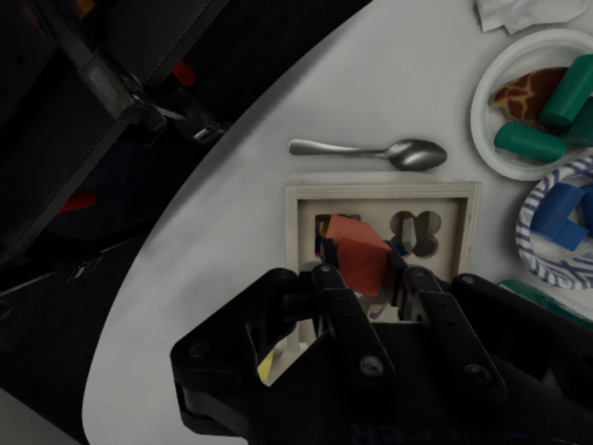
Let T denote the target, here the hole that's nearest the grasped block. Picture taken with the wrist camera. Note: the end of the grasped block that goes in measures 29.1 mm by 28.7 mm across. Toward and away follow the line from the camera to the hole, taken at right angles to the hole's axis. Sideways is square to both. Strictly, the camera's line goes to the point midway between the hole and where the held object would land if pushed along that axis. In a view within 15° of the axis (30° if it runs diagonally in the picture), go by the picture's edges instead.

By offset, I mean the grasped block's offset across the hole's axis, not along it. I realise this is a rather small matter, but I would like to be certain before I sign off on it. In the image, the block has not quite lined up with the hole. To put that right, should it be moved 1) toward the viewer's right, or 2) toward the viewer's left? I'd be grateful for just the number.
2

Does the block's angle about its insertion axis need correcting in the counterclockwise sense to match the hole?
Yes.

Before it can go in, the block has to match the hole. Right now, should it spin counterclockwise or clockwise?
counterclockwise

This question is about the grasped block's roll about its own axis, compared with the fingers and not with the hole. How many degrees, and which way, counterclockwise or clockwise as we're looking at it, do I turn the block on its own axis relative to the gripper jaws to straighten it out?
13 degrees counterclockwise

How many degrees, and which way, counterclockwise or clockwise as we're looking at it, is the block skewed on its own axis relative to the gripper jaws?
13 degrees clockwise

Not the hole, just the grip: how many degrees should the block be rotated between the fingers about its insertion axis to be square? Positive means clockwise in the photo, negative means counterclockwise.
-13°
